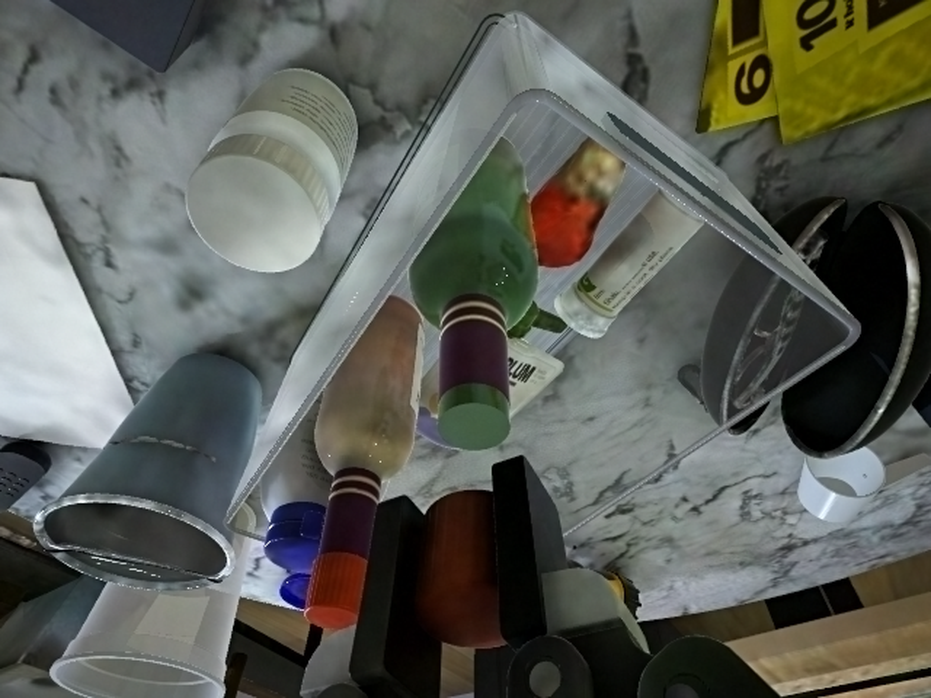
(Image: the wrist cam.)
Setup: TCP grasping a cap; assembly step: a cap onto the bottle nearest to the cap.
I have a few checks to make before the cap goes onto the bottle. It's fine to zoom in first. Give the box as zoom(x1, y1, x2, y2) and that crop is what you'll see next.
zoom(210, 268, 640, 698)
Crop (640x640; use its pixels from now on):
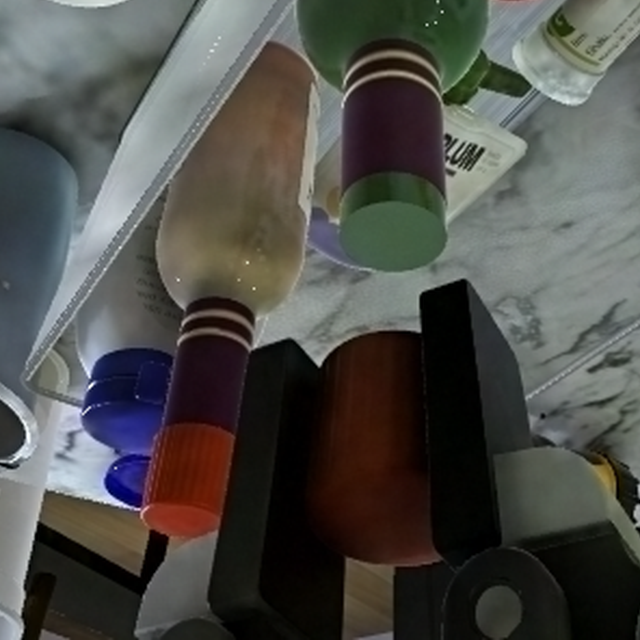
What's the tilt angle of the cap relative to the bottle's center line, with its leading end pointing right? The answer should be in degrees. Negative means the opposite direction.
1
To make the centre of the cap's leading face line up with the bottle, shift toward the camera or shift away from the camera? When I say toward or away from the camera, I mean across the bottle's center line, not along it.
Away
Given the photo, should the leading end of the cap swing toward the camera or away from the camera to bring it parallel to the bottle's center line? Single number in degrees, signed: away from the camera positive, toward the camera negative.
-8
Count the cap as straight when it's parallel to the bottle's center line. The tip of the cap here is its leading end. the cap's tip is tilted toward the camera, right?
no
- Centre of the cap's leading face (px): (396, 382)
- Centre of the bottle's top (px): (393, 238)
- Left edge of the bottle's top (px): (338, 238)
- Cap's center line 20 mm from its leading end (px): (395, 508)
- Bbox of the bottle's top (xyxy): [338, 201, 446, 272]
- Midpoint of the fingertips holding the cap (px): (385, 352)
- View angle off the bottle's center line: 50 degrees
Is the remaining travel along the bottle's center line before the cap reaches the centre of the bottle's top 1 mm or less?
No
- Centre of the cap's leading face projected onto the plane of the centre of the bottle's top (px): (395, 210)
